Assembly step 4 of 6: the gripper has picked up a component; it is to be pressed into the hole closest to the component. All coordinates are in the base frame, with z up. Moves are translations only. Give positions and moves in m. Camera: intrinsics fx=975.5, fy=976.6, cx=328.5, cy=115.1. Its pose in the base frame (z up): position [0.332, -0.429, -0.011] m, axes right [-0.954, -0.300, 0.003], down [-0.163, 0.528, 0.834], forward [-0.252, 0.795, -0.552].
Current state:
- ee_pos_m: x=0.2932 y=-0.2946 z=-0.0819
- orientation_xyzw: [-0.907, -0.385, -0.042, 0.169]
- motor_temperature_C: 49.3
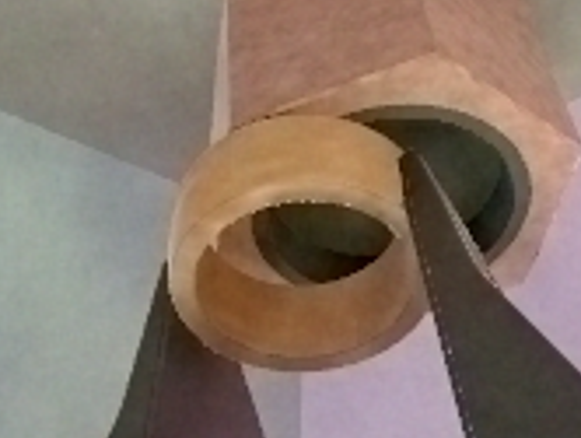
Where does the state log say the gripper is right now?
x=0.2932 y=-0.2946 z=-0.0819
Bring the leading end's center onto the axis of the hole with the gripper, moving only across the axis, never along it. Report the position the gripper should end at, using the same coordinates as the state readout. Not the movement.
x=0.2774 y=-0.2951 z=-0.0821
